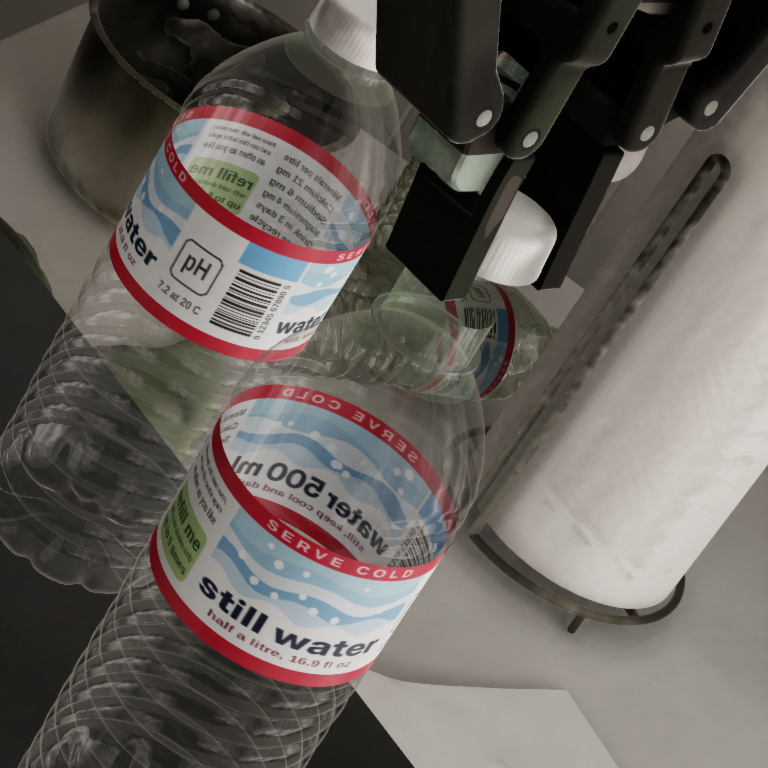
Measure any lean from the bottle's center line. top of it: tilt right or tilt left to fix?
right
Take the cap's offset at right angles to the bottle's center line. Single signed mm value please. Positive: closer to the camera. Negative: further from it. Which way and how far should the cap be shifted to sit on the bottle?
4
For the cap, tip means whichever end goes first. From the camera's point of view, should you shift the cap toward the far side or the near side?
The near side
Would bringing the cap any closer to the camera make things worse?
No
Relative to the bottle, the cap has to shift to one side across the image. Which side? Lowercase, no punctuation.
left
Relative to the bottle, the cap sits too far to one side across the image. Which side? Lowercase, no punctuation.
right
